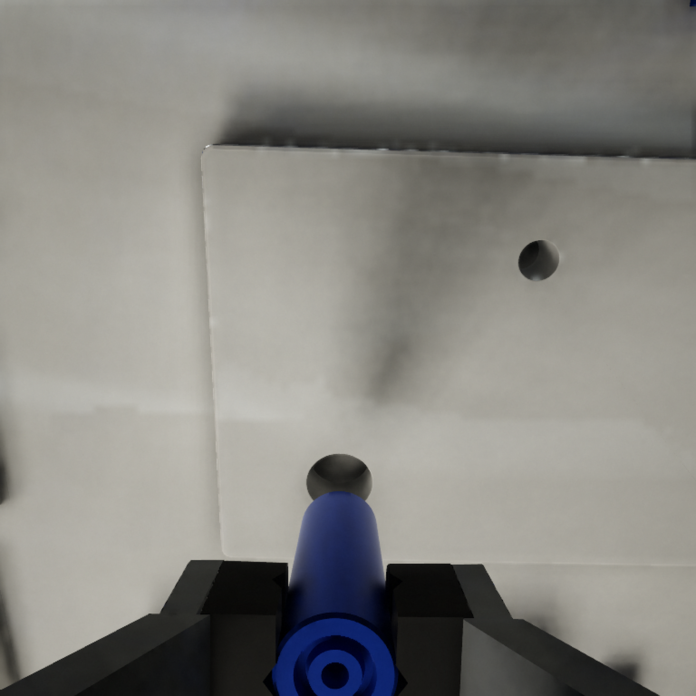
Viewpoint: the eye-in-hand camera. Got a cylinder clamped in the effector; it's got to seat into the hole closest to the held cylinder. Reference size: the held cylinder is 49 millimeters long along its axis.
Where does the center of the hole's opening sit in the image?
(339, 483)
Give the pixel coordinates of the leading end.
(339, 527)
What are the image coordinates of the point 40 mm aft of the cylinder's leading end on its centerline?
(336, 634)
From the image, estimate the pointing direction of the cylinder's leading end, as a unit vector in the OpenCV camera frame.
[-0.01, -0.07, 1.00]
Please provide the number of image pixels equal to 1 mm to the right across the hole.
3.9
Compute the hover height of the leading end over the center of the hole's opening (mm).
24.4 mm
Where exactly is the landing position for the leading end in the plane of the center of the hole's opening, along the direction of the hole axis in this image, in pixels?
(339, 467)
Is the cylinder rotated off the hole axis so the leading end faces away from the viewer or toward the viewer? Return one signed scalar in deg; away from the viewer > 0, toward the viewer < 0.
15
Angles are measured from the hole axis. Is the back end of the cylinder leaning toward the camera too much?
Yes
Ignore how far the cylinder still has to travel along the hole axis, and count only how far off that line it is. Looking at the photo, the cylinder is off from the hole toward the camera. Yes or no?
Yes
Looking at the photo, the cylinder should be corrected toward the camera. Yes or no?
No
